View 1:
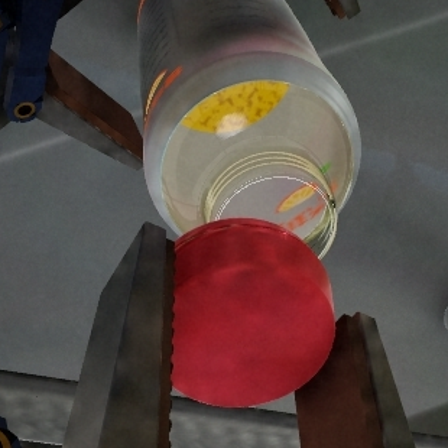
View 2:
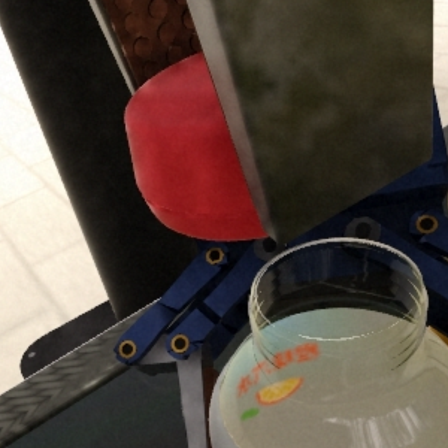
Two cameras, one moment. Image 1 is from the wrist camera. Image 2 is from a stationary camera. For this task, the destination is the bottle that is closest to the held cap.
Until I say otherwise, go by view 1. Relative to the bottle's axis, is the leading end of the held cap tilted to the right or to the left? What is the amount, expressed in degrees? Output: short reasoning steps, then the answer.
Leading end at (234, 290)
10 mm back along its center line: (238, 318)
If it were straight, that would be at (239, 317)
The difference has a component of 1.1 px to the left
At about 4.9 px/mm, that's 1.1 / 4.9 = 0.2 mm
Its back end leans asin(0.2 / 10) = 1° that way, so its leading end points to the right
=> Right, 1 deg
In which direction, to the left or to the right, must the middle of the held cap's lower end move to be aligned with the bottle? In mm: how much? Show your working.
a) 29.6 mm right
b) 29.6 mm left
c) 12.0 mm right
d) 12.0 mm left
Leading end at (234, 290), bottle at (274, 231)
Gap along the axis ≈ 20.5 mm
Pushed straight on, it lands at (223, 241)
Its miss has a component of 51.4 px to the left
Scale that way ≈ 4.27 px/mm
Offset = 51.4 / 4.27 = 12.0 mm
=> c
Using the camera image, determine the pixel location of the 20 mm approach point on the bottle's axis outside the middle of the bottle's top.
(289, 277)
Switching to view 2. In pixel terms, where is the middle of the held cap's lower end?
(257, 180)
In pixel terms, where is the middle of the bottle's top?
(332, 284)
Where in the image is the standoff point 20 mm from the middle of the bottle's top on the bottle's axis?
(328, 186)
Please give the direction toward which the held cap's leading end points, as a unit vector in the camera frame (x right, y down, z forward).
[0.28, 0.71, 0.64]
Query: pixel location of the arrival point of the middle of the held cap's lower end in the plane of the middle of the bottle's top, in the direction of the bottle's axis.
(270, 275)
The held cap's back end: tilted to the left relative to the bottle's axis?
Yes
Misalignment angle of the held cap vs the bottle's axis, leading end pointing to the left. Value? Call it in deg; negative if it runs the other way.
-2
